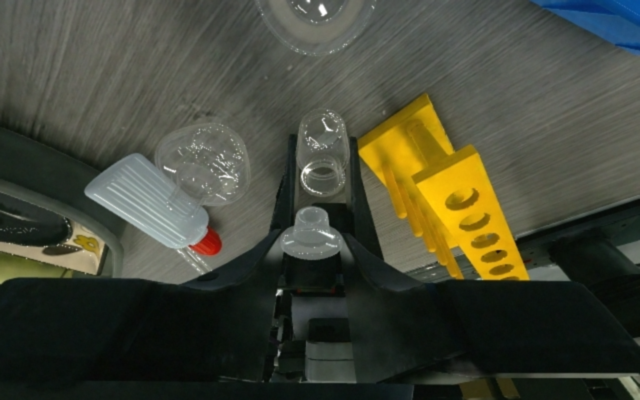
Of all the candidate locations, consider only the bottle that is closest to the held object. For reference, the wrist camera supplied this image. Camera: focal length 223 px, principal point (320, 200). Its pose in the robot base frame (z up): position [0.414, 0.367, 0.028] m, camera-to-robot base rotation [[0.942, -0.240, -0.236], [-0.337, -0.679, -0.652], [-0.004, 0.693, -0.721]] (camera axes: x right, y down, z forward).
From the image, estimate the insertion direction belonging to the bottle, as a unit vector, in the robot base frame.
[0.00, 0.00, -1.00]
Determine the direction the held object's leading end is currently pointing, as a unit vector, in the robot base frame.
[0.02, 0.09, -1.00]
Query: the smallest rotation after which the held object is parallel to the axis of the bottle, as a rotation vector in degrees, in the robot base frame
[-5, 1, 0]
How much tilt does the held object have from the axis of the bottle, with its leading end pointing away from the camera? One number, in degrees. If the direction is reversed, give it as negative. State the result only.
-5
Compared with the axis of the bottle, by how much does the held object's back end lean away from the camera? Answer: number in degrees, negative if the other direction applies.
5
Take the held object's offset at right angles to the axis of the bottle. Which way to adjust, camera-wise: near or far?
Near.
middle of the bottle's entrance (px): (322, 181)
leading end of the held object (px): (312, 216)
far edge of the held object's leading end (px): (312, 225)
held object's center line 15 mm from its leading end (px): (311, 235)
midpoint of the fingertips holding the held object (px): (311, 228)
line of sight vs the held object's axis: 53°
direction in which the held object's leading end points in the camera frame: [0.00, -0.76, 0.66]
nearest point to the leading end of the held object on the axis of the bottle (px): (323, 206)
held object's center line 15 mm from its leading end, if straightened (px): (311, 234)
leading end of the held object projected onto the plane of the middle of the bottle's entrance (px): (313, 190)
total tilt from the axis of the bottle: 5°
